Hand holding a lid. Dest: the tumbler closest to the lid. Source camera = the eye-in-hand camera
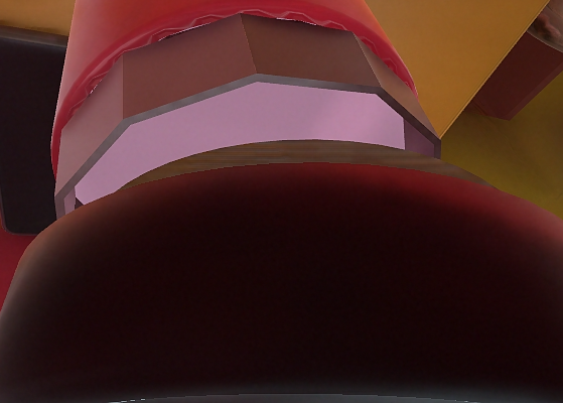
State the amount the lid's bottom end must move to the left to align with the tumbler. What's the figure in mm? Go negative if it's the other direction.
5.3
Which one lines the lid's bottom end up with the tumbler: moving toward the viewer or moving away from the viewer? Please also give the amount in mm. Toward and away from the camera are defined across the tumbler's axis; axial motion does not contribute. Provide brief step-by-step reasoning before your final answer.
Leading end at (304,280), tumbler at (262,230)
Gap along the axis ≈ 17.3 mm
Pushed straight in, it lands at (283,203)
Its miss has a component of 21.7 px toward the viewer
Scale that way ≈ 2.91 px/mm
Offset = 21.7 / 2.91 = 7.5 mm
Answer: away, 7.5 mm
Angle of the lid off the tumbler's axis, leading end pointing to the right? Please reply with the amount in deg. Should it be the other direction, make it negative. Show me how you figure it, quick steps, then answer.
Leading end at (304,280)
10 mm back along its center line: (304,338)
If it were straight, that would be at (319,335)
The difference has a component of 15.5 px to the left
At about 6.27 px/mm, that's 15.5 / 6.27 = 2.5 mm
Its rear end leans asin(2.5 / 10) = 14° that way, so its leading end points to the right
Answer: 14
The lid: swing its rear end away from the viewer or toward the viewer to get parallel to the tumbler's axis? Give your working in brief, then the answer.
If it were straight, the lid would be seen about 63° from end-on
It's seen about 65° from end-on
Its rear end leans 65 - 63 = 2° away from the viewer, so its leading end points toward the viewer
Answer: toward
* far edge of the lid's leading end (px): (318,346)
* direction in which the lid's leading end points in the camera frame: [0.02, -0.83, 0.56]
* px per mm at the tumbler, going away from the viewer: 2.7
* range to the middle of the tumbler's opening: 9.8 cm
